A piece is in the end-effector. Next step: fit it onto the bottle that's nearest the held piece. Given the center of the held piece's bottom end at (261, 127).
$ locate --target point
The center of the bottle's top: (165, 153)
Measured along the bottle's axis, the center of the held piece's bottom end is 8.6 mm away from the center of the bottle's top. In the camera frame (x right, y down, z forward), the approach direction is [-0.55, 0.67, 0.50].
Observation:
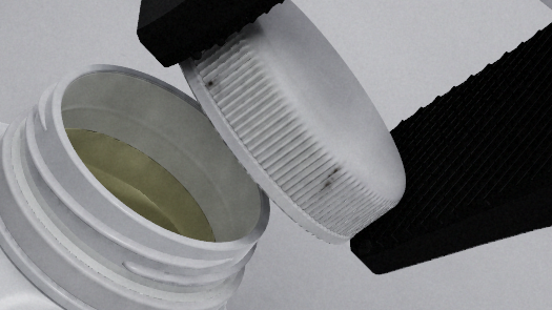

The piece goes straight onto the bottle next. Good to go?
No. Swing the piece's tail end 15° to the left and 13° nearer to the camera, pivoting on its leading end. Shift the piece 8 mm to the left and 7 mm nearer to the camera. Then push it straight on.
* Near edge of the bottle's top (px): (119, 207)
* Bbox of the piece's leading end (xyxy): [169, 13, 348, 246]
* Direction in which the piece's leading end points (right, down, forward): [-0.78, 0.57, 0.28]
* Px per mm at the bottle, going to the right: 7.2
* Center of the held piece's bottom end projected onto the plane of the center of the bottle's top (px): (228, 169)
